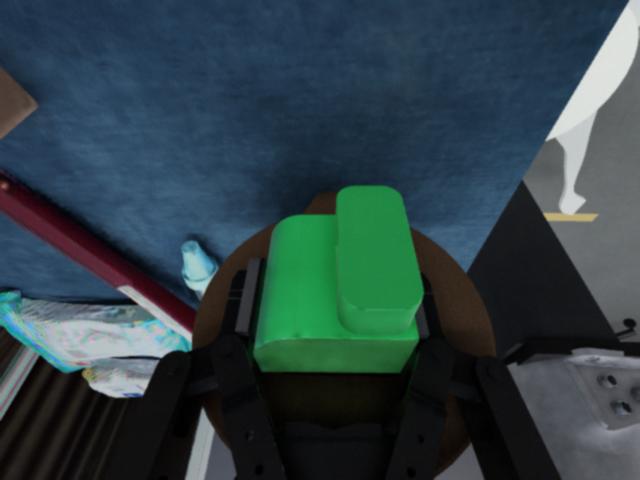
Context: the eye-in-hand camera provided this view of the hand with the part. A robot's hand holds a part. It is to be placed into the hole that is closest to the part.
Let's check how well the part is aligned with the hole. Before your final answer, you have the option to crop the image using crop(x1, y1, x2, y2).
crop(230, 150, 500, 420)
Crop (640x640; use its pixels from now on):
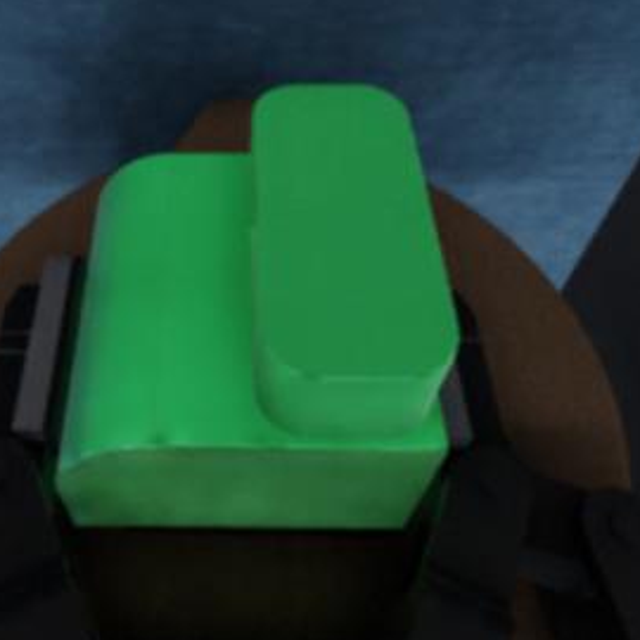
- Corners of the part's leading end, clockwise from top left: (109, 261), (364, 262), (403, 529), (73, 526)
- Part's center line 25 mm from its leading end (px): (238, 315)
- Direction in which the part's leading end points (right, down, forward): [0.02, 0.65, 0.76]

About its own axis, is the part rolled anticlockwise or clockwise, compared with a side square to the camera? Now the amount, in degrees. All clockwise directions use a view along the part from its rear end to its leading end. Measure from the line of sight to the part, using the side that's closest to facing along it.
1° anticlockwise
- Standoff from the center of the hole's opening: 2.1 mm
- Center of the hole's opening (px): (262, 383)
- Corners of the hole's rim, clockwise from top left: (133, 264), (389, 267), (431, 539), (100, 531)

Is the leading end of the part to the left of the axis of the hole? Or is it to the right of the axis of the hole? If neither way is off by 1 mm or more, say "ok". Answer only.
Left

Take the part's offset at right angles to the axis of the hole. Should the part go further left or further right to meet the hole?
right
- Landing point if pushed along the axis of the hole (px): (236, 382)
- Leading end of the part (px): (237, 377)

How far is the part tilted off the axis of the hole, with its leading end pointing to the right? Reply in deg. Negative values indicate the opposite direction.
0
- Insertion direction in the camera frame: [0.02, 0.64, 0.77]
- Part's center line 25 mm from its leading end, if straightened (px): (237, 316)

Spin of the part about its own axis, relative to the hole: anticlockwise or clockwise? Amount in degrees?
1° anticlockwise

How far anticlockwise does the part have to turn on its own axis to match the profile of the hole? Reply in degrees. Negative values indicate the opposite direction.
-1
